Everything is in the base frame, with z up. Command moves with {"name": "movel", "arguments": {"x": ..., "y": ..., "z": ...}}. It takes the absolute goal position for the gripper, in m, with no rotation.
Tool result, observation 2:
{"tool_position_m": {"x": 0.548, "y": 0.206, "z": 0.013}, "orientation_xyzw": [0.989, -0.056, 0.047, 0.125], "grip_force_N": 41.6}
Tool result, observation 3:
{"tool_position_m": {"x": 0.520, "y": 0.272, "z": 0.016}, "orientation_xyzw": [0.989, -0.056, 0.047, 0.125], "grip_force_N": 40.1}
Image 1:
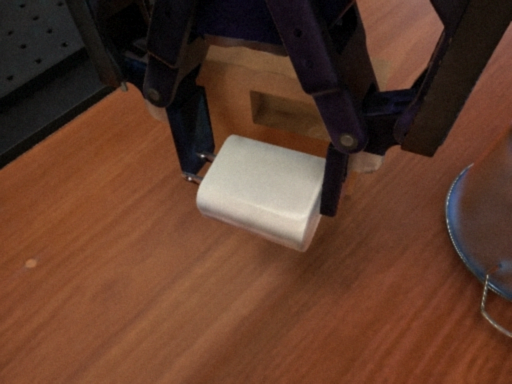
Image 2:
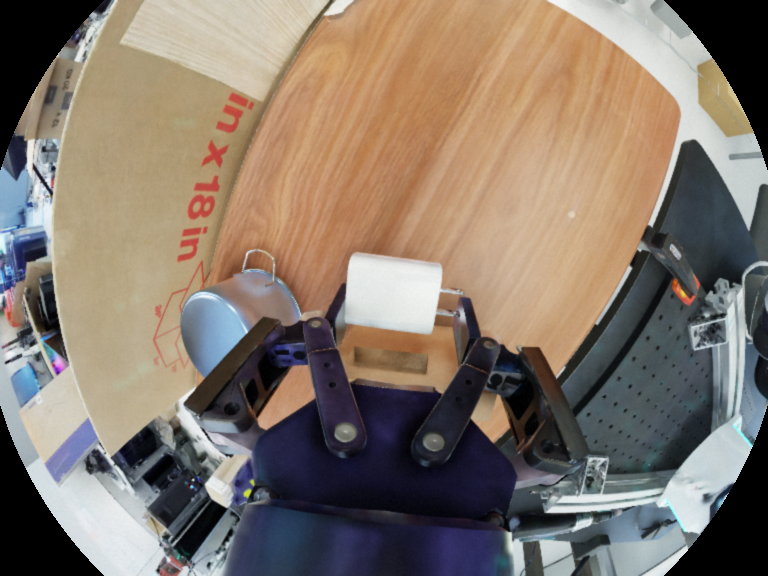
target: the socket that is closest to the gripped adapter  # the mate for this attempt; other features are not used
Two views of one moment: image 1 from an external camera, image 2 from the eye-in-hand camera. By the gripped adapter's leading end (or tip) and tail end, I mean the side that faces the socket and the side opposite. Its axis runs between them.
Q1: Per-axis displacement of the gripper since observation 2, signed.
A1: {"x": -0.028, "y": 0.066, "z": 0.003}
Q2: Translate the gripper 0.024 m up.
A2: {"name": "movel", "arguments": {"x": 0.520, "y": 0.272, "z": 0.040}}
